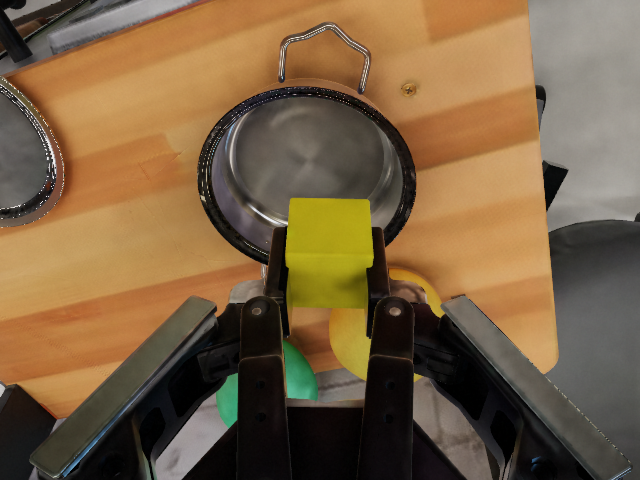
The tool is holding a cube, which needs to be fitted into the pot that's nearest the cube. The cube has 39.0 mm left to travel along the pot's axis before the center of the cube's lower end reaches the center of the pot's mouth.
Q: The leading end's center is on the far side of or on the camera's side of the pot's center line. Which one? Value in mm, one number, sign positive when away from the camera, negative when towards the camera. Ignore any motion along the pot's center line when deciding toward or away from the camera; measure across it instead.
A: -11.2

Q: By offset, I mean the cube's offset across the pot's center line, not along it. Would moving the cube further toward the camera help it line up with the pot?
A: No

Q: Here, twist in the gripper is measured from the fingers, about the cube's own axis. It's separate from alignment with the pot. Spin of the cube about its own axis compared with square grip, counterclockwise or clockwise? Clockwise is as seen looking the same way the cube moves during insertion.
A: Clockwise

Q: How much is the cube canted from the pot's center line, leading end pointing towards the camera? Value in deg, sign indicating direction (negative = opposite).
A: 7

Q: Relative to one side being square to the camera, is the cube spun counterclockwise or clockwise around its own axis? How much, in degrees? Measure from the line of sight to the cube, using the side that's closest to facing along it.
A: Clockwise, 1°

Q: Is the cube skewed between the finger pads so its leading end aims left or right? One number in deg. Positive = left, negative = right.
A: 0

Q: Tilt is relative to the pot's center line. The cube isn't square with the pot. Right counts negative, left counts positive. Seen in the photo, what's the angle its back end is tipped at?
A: -2°
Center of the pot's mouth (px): (306, 192)
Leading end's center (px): (328, 225)
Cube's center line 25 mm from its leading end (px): (328, 274)
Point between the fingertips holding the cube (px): (328, 242)
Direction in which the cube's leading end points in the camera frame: [0.02, -0.72, 0.70]
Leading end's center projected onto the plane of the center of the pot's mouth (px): (330, 173)
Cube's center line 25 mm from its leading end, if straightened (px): (327, 268)
